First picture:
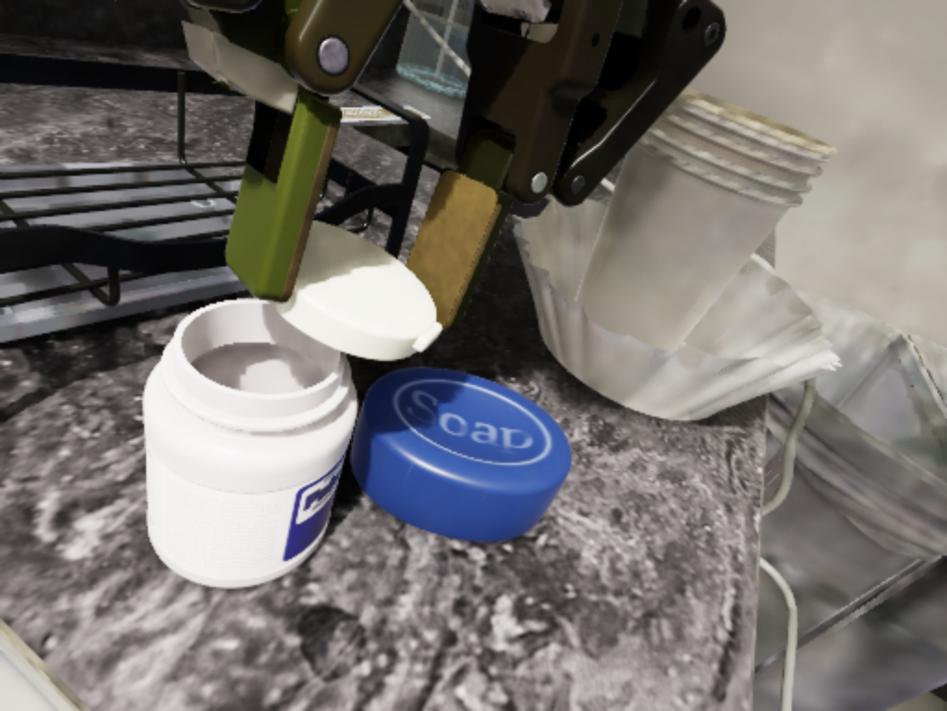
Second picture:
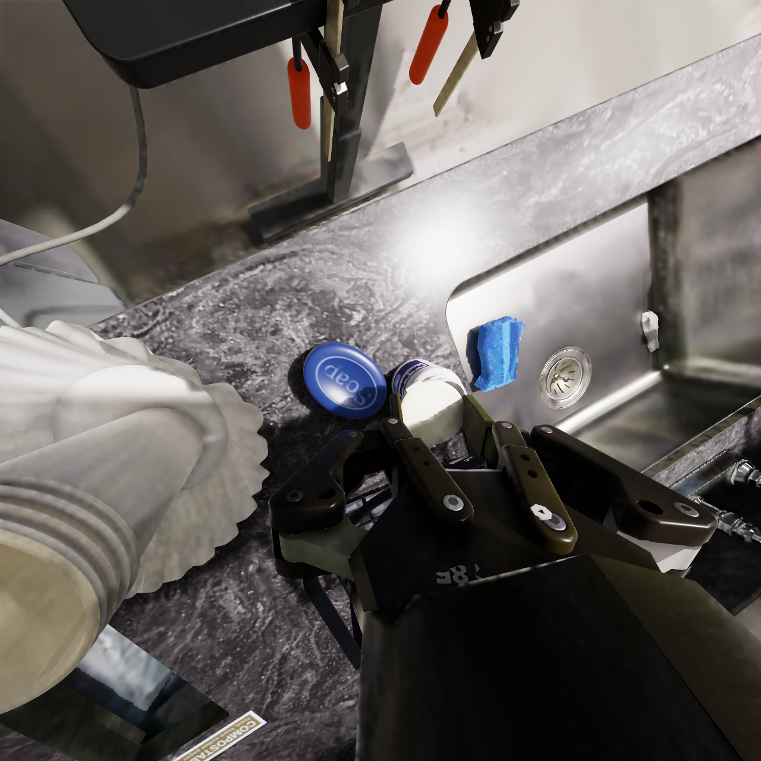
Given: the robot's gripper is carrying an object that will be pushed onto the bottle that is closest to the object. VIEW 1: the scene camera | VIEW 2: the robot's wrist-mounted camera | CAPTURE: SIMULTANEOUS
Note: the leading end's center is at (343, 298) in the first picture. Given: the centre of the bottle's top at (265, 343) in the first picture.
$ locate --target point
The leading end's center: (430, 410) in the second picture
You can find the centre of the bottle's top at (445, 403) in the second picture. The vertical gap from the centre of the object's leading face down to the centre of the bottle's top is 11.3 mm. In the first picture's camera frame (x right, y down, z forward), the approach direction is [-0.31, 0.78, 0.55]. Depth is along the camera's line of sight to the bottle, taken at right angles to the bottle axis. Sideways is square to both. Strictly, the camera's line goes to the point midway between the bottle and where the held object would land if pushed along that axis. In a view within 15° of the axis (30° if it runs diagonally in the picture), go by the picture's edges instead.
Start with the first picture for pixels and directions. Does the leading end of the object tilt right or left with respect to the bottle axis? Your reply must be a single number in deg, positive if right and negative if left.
-15

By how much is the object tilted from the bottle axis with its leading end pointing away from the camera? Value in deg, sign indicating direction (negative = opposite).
-1

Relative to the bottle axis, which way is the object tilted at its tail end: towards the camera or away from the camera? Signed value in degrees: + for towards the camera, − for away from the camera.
-1

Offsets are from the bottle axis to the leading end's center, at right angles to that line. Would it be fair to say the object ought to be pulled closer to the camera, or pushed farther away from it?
pulled
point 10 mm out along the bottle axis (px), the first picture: (269, 307)
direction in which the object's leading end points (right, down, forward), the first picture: [-0.53, 0.73, 0.44]
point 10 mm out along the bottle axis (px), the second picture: (451, 407)
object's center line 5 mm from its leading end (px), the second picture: (431, 412)
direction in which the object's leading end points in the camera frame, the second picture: [0.00, -0.15, 0.99]
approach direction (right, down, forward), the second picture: [-0.24, -0.23, 0.94]
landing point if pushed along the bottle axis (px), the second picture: (423, 404)
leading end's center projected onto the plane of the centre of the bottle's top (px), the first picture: (335, 336)

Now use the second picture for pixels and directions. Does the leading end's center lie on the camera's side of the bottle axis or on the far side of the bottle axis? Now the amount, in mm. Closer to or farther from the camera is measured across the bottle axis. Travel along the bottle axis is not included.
camera's side, 14 mm

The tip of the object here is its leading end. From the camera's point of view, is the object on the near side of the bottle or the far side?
The near side.
